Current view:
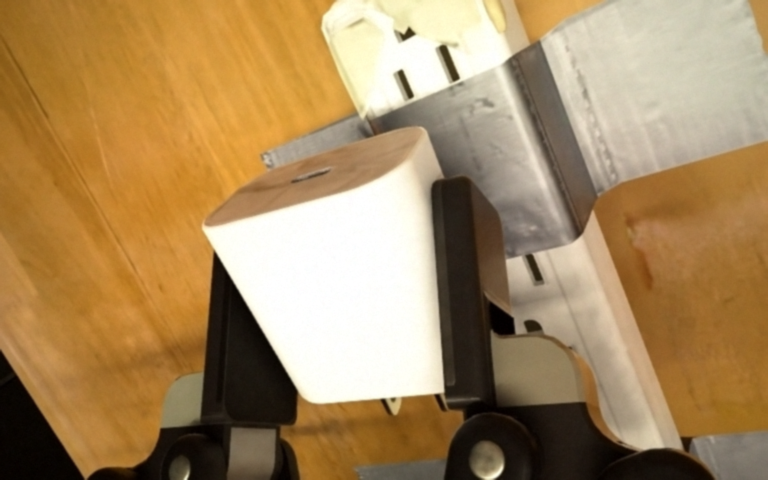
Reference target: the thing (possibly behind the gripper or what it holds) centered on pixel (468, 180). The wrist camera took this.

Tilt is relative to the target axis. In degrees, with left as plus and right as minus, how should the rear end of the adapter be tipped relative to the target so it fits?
+7°
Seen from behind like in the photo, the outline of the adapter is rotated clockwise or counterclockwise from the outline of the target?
clockwise
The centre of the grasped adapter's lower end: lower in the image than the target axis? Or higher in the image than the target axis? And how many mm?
lower, 3 mm
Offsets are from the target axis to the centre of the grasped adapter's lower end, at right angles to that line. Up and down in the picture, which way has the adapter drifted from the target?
Down
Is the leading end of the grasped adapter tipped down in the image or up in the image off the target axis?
up
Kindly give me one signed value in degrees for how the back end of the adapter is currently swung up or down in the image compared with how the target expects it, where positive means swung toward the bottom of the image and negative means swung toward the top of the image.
+7°
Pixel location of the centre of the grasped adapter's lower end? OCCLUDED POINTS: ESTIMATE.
(377, 234)
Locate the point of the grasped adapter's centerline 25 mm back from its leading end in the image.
(337, 304)
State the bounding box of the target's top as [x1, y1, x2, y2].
[367, 58, 575, 279]
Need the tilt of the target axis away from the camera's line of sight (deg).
23°
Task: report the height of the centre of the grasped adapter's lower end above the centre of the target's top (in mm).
33 mm
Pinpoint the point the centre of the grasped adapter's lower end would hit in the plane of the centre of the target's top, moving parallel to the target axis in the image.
(429, 187)
